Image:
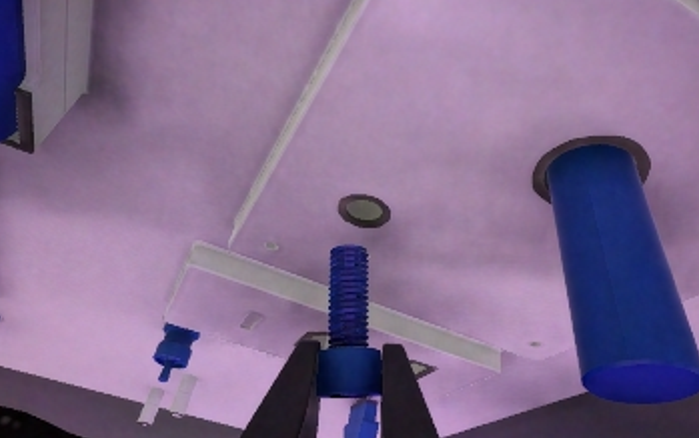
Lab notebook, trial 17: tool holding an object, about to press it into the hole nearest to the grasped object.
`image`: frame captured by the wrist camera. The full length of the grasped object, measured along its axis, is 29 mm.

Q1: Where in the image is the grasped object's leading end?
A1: (349, 251)
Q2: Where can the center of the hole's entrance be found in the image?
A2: (364, 211)
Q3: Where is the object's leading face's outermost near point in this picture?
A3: (351, 244)
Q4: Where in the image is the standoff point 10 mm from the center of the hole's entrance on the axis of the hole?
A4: (358, 247)
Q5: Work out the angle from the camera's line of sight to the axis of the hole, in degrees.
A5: 52.5
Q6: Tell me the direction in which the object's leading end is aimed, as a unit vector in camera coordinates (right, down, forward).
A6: [-0.03, -0.89, 0.46]
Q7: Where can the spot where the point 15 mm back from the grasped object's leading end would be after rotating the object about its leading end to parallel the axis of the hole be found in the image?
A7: (337, 315)
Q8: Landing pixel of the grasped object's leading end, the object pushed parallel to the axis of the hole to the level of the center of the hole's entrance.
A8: (357, 204)
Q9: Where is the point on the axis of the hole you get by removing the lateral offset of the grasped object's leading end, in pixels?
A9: (356, 258)
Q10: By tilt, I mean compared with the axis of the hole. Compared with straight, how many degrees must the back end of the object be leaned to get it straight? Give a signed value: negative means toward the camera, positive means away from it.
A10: -13.9°
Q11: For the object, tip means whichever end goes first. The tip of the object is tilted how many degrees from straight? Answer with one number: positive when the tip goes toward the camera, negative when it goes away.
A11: +13.9°
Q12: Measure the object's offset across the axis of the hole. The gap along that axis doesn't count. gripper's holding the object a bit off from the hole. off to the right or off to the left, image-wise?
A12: to the left
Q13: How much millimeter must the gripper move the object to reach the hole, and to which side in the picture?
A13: 1.8 mm to the right
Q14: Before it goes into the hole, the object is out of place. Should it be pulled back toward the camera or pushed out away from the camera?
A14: Pushed out
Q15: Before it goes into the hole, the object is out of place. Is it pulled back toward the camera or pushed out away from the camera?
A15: Pulled back
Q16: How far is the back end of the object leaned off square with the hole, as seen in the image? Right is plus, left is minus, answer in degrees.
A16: 10.1°
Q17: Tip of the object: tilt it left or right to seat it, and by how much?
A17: Right by 10.1°
